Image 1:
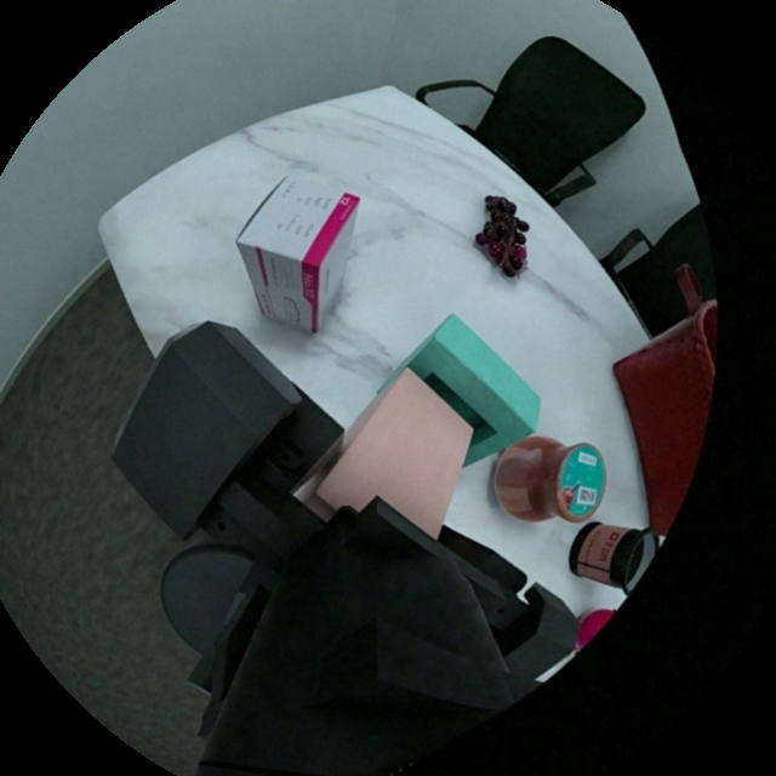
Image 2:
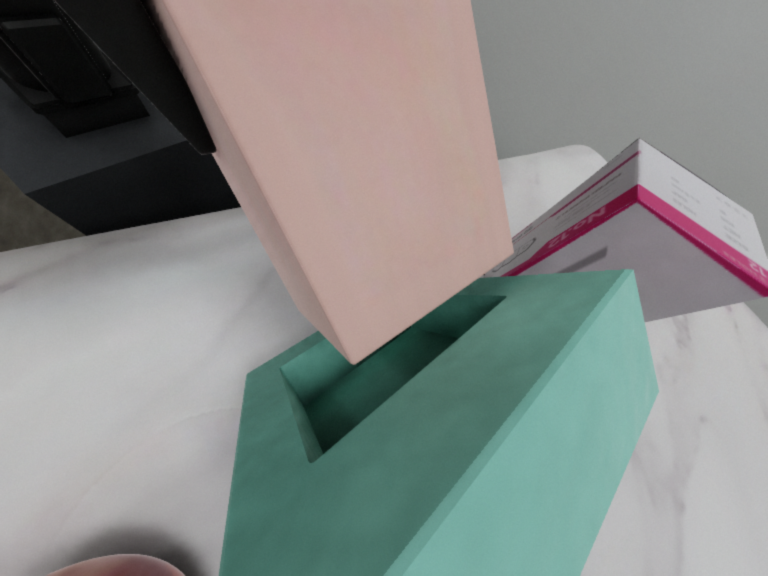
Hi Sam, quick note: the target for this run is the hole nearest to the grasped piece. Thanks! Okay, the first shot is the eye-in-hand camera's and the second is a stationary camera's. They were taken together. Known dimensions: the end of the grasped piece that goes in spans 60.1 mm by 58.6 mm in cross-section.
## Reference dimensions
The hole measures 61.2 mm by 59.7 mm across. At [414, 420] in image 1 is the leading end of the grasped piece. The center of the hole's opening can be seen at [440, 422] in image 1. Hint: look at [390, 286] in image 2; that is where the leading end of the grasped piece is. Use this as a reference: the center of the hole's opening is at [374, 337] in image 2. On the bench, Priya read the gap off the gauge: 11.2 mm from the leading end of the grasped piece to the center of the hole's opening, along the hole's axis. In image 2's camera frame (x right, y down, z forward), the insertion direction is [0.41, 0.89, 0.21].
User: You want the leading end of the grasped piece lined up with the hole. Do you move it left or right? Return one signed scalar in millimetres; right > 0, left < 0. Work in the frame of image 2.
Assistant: -12.9
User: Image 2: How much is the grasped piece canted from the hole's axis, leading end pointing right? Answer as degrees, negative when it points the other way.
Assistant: -3
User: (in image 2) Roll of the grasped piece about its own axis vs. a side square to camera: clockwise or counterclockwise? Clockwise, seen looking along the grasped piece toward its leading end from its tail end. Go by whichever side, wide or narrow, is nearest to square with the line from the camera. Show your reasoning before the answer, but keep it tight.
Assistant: Across its leading end, its midline runs from [316, 330] to [446, 253]
Square to the camera, that would run from [315, 316] to [468, 257]
So it's rolled about 27° counterclockwise
Final answer: counterclockwise
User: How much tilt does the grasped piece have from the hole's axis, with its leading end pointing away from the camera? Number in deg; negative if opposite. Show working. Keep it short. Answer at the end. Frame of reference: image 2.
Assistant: If it were straight, the grasped piece would be seen about 77° from end-on
It's seen about 70° from end-on
Its tail end leans 77 - 70 = 7° closer to the camera, so its leading end points farther from the camera
Final answer: 7
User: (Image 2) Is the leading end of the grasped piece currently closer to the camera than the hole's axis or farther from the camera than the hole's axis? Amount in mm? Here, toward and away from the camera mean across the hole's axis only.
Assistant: farther, 9.4 mm
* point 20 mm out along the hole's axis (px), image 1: [429, 441]
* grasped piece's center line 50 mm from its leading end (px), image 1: [385, 472]
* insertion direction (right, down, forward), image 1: [0.46, -0.59, 0.67]
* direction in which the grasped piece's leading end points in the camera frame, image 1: [0.39, -0.52, 0.76]
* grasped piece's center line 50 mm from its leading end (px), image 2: [333, 138]
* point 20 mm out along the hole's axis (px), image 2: [347, 284]
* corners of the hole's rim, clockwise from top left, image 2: [279, 367], [396, 293], [508, 295], [308, 469]
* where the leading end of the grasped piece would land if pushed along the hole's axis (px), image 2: [403, 313]
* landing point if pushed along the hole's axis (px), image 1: [421, 410]
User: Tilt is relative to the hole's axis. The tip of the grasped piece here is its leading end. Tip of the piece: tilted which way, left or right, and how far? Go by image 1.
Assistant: 2° to the left
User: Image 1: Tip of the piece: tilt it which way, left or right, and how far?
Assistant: 2° to the right
